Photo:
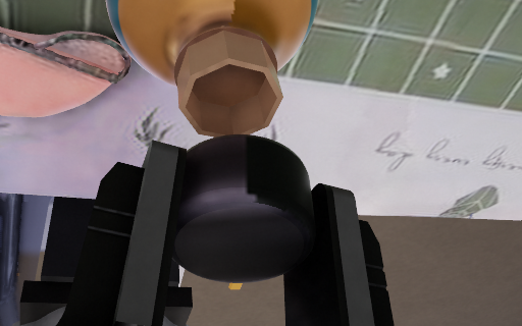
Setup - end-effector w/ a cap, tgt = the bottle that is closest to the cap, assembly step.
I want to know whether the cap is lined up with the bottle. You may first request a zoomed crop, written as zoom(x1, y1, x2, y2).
zoom(70, 0, 390, 320)
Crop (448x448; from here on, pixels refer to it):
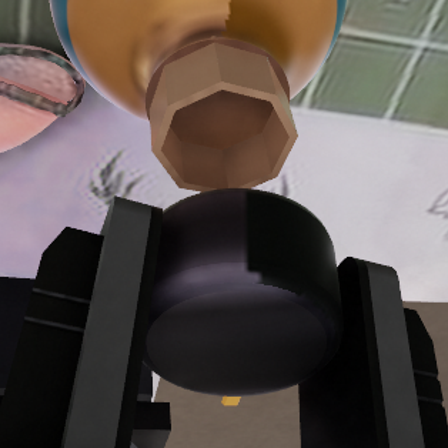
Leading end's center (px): [236, 251]
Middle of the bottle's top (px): [225, 143]
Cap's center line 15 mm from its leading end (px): [237, 331]
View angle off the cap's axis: 48 degrees
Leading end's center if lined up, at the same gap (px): [238, 228]
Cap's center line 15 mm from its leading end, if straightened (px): [248, 329]
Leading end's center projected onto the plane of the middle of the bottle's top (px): [223, 167]

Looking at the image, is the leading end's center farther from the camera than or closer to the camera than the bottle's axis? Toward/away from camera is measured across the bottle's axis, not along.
Farther

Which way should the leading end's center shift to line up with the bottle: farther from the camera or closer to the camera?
Closer

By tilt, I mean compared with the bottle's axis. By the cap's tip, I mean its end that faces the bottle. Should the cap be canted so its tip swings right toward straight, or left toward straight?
Left

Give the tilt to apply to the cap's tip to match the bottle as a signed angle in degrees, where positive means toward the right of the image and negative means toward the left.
-6°

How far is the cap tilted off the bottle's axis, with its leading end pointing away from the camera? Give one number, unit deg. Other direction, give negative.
0
